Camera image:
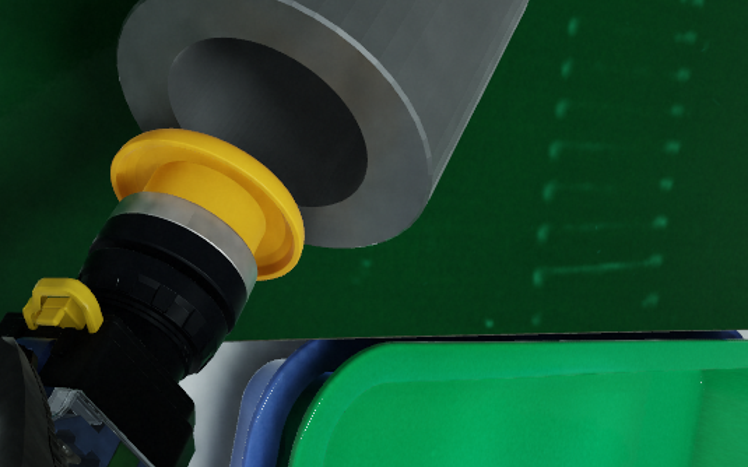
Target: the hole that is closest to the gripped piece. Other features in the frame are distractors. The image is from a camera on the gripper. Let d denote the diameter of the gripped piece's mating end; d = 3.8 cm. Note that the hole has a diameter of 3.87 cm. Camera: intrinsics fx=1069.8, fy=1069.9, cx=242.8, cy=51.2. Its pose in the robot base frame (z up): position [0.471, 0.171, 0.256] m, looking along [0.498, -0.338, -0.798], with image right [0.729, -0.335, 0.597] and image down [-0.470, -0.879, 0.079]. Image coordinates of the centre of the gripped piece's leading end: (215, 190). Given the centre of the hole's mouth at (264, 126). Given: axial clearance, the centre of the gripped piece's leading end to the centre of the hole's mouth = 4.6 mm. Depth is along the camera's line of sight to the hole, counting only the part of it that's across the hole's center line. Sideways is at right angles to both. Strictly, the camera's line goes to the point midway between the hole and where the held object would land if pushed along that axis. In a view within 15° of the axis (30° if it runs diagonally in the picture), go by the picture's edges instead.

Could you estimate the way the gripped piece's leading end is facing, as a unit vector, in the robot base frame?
[0.92, 0.24, -0.32]
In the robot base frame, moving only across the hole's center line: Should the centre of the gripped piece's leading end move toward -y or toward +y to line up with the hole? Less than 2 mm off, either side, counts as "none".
+y
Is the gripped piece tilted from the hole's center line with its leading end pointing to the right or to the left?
Left
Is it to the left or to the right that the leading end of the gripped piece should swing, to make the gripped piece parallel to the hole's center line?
Right
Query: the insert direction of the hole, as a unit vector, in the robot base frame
[0.95, 0.17, -0.28]
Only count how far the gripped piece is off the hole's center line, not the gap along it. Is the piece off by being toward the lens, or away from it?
Away from the lens, 18.5 mm.
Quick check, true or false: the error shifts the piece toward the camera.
False
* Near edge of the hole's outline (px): (305, 66)
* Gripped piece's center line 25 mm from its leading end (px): (154, 300)
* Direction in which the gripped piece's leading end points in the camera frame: [0.39, -0.67, 0.63]
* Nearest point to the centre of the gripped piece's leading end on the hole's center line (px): (251, 144)
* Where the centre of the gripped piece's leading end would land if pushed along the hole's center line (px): (227, 173)
